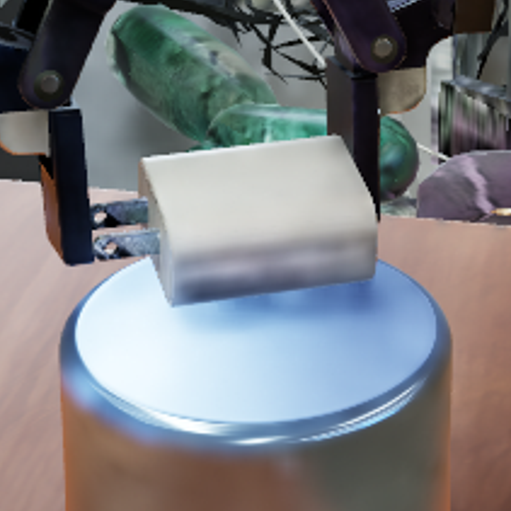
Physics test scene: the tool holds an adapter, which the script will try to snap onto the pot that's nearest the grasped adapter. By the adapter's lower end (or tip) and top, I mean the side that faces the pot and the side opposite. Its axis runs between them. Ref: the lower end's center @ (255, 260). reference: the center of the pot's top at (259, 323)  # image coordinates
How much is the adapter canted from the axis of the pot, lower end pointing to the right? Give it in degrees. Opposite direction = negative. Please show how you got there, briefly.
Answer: Lower end at (255, 260)
20 mm back along its center line: (256, 188)
If it were straight, that would be at (254, 183)
The difference has a component of 1.6 px to the right
At about 4.4 px/mm, that's 1.6 / 4.4 = 0.4 mm
Its top leans asin(0.4 / 20) = 1° that way, so its lower end points to the left
Answer: -1
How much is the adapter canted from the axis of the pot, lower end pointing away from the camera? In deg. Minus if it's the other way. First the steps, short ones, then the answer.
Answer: If it were straight, the adapter would be seen about 61° from end-on
It's seen about 55° from end-on
Its top leans 61 - 55 = 6° nearer to the camera, so its lower end points further from the camera
Answer: 6
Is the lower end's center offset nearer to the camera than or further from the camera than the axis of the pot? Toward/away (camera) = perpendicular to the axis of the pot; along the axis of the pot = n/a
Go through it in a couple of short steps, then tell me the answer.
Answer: Lower end at (255, 260), pot at (259, 323)
Gap along the axis ≈ 5.5 mm
Pushed straight on, it lands at (256, 281)
Its miss has a component of 41.6 px further from the camera
Scale that way ≈ 2.14 px/mm
Offset = 41.6 / 2.14 = 19.4 mm
Answer: further
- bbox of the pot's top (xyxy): [69, 234, 445, 424]
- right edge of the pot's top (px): (450, 320)
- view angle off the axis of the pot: 60 deg
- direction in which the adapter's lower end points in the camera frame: [-0.04, 0.81, 0.58]
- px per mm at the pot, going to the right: 4.4
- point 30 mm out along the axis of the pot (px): (258, 205)
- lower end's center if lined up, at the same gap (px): (259, 302)
